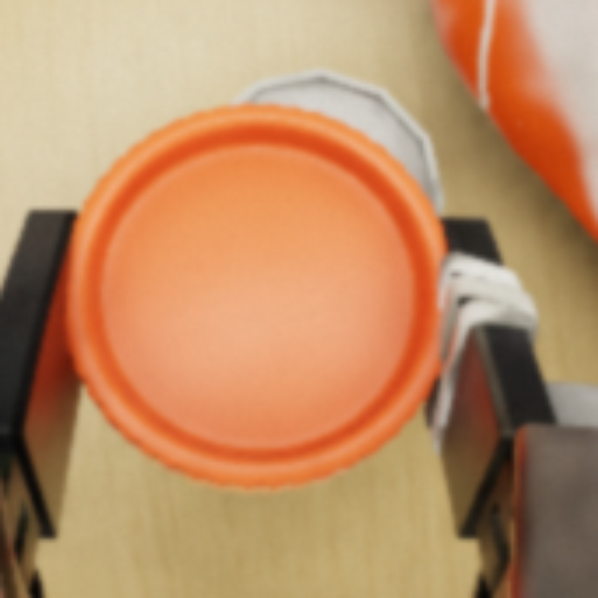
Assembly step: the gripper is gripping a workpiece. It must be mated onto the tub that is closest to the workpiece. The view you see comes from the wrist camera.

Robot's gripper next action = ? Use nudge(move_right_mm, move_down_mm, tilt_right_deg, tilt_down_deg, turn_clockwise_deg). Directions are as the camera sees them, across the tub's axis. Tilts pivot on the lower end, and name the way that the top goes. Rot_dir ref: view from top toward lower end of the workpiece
nudge(9.8, -18.3, -2, 14, 0)
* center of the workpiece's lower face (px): (257, 301)
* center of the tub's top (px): (316, 194)
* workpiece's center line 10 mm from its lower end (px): (259, 282)
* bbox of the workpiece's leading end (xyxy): [70, 128, 444, 493]
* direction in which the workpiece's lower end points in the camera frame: [-0.05, 0.25, 0.97]
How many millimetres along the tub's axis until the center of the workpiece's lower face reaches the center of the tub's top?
Can't tell exactly when looking along the axis: probably 20 to 35 mm. A side view would help.
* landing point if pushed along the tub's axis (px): (259, 300)
